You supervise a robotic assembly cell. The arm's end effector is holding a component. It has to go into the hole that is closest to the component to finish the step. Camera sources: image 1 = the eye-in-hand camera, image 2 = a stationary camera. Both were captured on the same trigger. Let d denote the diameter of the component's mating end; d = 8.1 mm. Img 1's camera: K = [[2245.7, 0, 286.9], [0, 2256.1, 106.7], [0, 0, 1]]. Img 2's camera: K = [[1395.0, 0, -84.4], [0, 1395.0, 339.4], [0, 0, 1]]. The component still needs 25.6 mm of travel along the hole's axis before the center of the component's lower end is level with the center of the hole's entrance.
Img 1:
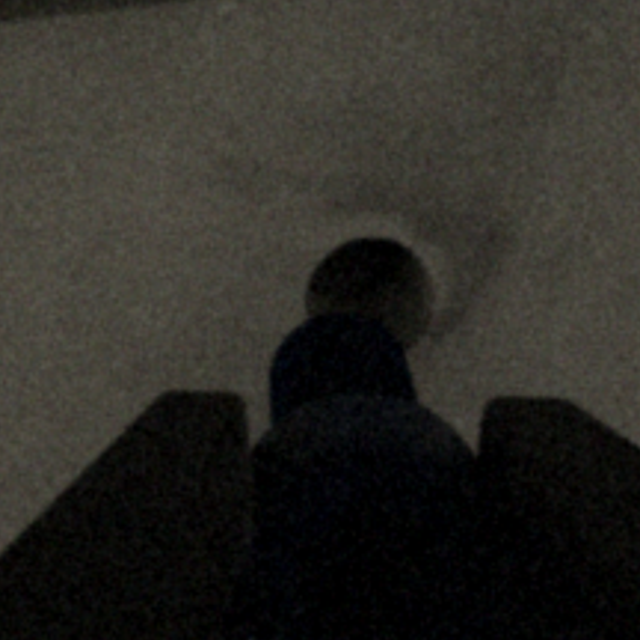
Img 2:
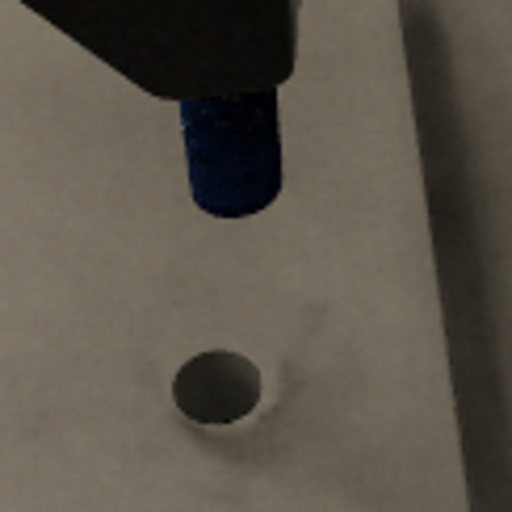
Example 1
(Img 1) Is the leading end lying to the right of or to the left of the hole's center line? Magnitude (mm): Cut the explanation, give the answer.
4 mm left
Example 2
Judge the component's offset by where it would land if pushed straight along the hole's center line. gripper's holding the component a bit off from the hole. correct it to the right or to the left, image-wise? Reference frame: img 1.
to the right
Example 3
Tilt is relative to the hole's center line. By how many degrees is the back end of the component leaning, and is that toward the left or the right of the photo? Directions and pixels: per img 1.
3°, toward the left.
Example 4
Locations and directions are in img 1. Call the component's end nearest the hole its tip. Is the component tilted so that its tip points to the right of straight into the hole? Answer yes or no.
yes
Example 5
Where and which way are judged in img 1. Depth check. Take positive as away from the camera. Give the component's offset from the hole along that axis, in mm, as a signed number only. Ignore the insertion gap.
-5
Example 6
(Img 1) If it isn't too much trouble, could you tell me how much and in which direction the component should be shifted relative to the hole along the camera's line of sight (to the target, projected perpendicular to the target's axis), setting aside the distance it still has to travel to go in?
5 mm away from the camera
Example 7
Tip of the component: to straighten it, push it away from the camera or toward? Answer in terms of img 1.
Toward
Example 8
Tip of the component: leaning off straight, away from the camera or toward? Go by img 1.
Away
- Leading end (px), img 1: (338, 376)
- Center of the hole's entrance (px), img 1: (370, 300)
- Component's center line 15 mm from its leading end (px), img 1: (353, 472)
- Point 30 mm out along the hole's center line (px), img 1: (435, 463)
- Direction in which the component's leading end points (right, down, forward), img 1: [-0.03, -0.21, 0.98]
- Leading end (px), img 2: (236, 186)
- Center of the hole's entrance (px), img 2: (217, 386)
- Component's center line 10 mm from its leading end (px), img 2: (228, 105)
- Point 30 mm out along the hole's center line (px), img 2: (182, 199)
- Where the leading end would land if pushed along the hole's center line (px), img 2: (258, 346)
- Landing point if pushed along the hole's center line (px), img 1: (298, 249)
